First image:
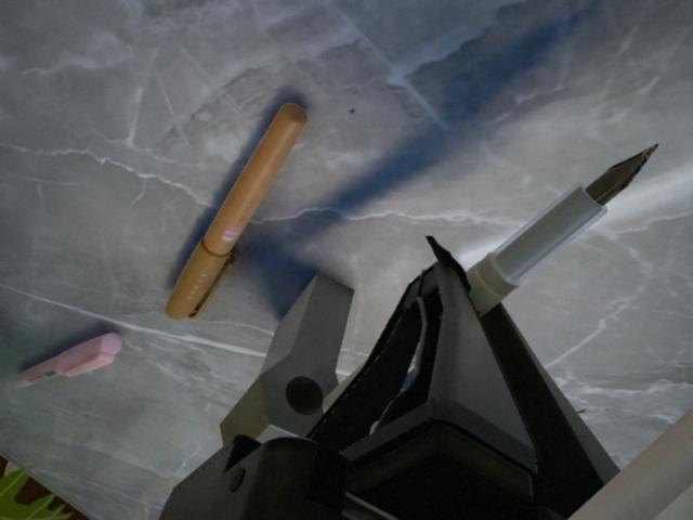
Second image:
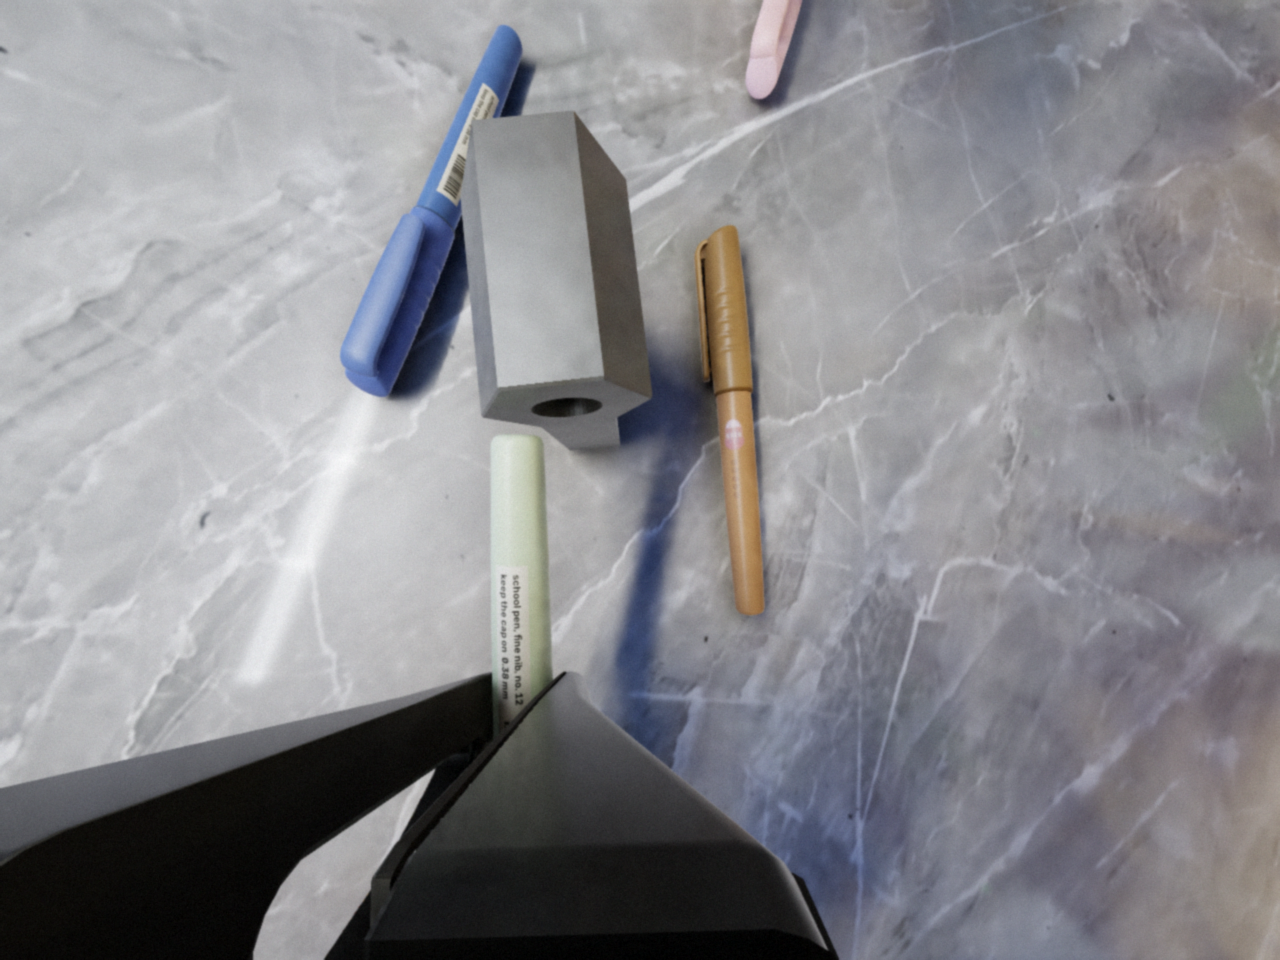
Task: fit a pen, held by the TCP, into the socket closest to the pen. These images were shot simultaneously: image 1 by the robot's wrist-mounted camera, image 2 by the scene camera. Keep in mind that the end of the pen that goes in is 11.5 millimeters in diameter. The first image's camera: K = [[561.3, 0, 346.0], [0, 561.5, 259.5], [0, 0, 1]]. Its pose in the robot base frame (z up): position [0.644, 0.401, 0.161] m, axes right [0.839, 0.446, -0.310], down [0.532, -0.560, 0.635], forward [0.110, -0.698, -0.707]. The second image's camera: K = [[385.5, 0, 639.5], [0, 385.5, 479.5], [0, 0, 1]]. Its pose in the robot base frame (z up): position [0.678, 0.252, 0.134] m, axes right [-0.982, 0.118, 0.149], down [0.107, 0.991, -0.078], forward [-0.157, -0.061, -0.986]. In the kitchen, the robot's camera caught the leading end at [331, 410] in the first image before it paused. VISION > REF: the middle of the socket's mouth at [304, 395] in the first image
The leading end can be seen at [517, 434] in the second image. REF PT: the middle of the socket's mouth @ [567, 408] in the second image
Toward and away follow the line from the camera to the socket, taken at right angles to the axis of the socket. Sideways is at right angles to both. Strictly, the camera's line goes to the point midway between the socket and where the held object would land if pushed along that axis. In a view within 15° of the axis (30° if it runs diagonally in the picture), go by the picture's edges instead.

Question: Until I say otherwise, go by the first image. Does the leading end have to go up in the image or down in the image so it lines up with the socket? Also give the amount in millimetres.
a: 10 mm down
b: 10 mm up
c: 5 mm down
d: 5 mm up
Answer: b
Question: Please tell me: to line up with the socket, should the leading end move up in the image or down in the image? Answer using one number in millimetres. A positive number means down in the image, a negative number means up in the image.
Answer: -10
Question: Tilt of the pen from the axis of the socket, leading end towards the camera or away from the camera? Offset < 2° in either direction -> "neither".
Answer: towards
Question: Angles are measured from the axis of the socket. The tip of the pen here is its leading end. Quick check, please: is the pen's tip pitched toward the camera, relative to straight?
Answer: Yes
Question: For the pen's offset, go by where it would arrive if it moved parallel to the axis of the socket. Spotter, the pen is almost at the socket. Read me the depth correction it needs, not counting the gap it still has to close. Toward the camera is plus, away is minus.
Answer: +1 mm
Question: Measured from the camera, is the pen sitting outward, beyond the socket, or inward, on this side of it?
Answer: Outward
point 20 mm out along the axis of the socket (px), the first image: [328, 371]
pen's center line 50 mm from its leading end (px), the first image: [427, 332]
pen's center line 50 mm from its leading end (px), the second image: [523, 680]
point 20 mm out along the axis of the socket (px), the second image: [578, 506]
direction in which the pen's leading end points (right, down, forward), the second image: [0.01, -1.00, -0.10]
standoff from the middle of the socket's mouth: 5 mm
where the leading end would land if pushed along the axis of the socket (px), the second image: [515, 408]
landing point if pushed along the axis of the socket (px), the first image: [325, 416]
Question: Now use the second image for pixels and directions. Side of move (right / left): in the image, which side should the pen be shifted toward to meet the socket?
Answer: Right
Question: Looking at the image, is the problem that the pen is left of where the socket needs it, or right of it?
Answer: It's left of it.
